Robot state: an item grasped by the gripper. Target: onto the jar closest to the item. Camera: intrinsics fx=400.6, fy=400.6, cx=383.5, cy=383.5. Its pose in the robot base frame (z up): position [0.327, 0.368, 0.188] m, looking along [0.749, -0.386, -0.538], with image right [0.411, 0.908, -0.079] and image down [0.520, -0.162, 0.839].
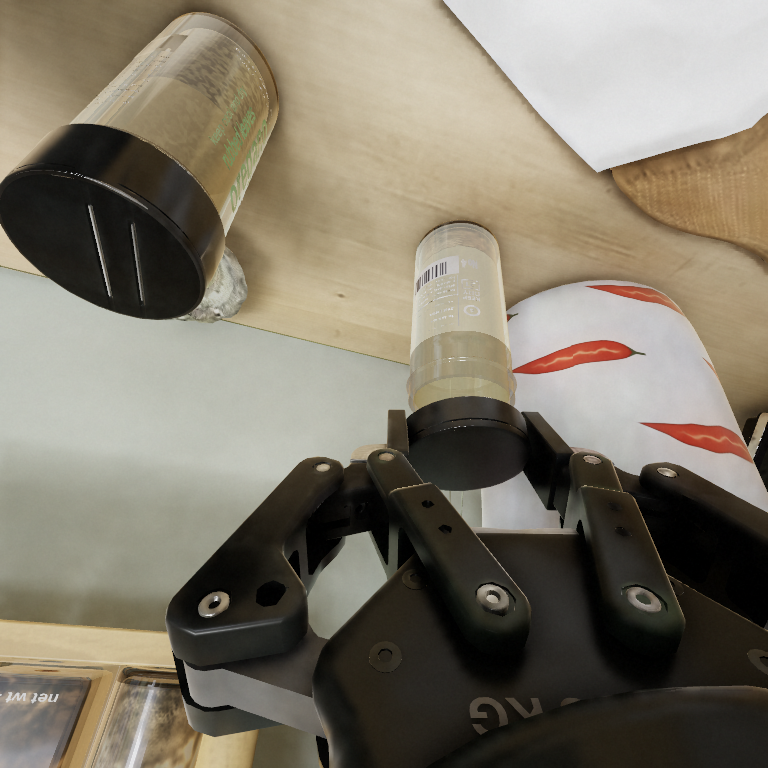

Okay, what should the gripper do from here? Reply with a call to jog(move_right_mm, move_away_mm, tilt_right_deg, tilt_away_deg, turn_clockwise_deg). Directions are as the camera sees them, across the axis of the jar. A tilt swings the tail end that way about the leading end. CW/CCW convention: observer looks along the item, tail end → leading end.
jog(0.2, 3.4, -5, 7, 0)
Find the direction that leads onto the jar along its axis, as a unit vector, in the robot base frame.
[0.00, 0.00, -1.00]
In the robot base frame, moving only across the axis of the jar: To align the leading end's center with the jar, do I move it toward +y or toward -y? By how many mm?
0.7 mm -y
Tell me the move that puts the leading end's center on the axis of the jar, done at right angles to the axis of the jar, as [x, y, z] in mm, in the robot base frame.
[3.3, -0.7, 0.0]
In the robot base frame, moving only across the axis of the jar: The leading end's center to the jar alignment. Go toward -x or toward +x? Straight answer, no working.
+x
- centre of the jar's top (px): [460, 403]
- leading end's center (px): [461, 434]
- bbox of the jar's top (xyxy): [407, 373, 514, 427]
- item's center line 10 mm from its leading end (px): [464, 456]
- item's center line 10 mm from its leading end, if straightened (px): [461, 457]
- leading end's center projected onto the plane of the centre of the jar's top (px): [460, 399]
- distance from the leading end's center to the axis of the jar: 3.4 mm
